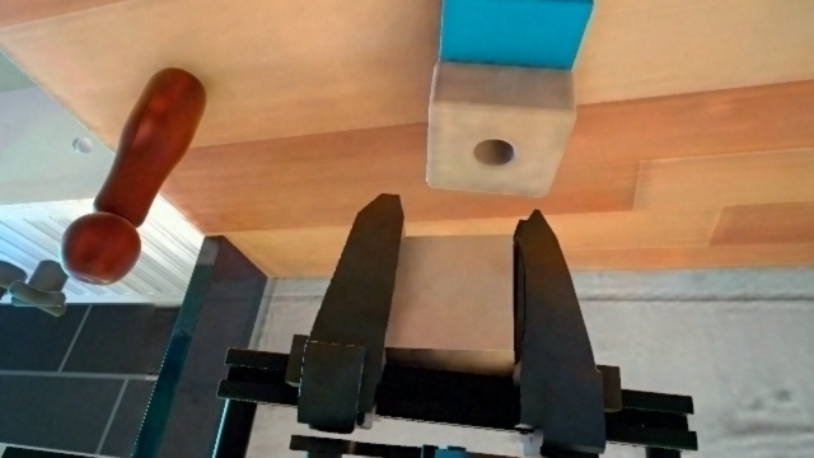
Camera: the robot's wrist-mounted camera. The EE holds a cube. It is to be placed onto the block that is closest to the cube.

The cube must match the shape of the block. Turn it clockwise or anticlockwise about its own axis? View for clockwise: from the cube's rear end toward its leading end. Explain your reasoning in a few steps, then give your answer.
Across its leading end, its midline runs from (400, 267) to (514, 267)
Matched to the block, that would run from (399, 261) to (513, 273)
So it's rolled about 11° anticlockwise
Answer: Clockwise
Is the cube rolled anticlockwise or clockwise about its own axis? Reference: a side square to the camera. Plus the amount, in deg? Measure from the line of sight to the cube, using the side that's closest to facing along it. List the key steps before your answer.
Across its leading end, its midline runs from (400, 267) to (514, 267)
Square to the camera, that would run from (399, 263) to (513, 272)
So it's rolled about 9° anticlockwise
Answer: Anticlockwise, 9°
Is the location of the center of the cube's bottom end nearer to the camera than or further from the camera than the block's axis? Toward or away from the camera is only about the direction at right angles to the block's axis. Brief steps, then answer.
Leading end at (456, 267), block at (493, 156)
Gap along the axis ≈ 14.1 mm
Pushed straight on, it lands at (459, 221)
Its miss has a component of 66.1 px further from the camera
Scale that way ≈ 2.39 px/mm
Offset = 66.1 / 2.39 = 27.7 mm
Answer: Further
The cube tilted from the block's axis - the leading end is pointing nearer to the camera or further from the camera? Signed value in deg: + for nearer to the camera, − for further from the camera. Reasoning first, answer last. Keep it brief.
If it were straight, the cube would be seen about 62° from end-on
It's seen about 58° from end-on
Its rear end leans 62 - 58 = 4° nearer to the camera, so its leading end points further from the camera
Answer: -4
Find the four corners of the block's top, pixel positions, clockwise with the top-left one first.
(428, 103), (580, 114), (547, 200), (425, 189)
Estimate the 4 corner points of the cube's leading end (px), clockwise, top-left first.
(388, 236), (512, 233), (515, 295), (410, 294)
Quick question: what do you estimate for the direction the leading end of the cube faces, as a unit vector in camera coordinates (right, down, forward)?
[0.12, -0.80, 0.58]
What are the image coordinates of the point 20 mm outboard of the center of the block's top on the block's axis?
(491, 231)
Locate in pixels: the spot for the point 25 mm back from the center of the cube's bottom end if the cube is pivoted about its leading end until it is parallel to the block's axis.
(448, 362)
